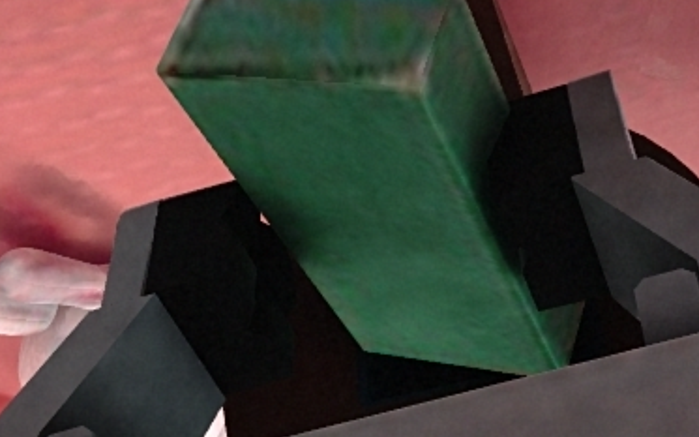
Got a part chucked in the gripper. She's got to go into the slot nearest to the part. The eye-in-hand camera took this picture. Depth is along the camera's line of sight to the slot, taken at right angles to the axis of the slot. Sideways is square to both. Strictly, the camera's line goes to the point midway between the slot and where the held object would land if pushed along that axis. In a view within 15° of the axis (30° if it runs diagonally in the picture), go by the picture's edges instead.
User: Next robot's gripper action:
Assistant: Roll the part 22° counterclockwise, as seen from its back end. Then push it straight in.
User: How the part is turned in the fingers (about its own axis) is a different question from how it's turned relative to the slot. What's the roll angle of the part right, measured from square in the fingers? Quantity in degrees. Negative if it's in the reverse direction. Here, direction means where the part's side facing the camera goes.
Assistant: -24
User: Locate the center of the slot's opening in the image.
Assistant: (474, 326)
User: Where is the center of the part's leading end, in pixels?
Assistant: (474, 322)
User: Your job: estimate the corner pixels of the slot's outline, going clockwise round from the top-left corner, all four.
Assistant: (362, 303), (577, 252), (595, 352), (368, 402)
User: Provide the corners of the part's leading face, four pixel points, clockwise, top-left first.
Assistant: (391, 267), (589, 291), (565, 384), (361, 352)
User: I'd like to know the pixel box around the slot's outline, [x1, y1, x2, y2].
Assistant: [362, 252, 595, 402]
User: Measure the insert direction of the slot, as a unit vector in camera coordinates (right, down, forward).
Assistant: [0.29, 0.55, 0.79]
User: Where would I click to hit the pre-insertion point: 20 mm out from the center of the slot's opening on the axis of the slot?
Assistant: (430, 251)
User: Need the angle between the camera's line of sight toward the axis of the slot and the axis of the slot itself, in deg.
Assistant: 32
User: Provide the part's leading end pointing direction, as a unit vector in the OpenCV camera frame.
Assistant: [0.29, 0.55, 0.79]
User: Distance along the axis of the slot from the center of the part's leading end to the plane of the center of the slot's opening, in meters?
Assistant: 0.0011 m
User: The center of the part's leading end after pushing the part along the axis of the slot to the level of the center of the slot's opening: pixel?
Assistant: (476, 326)
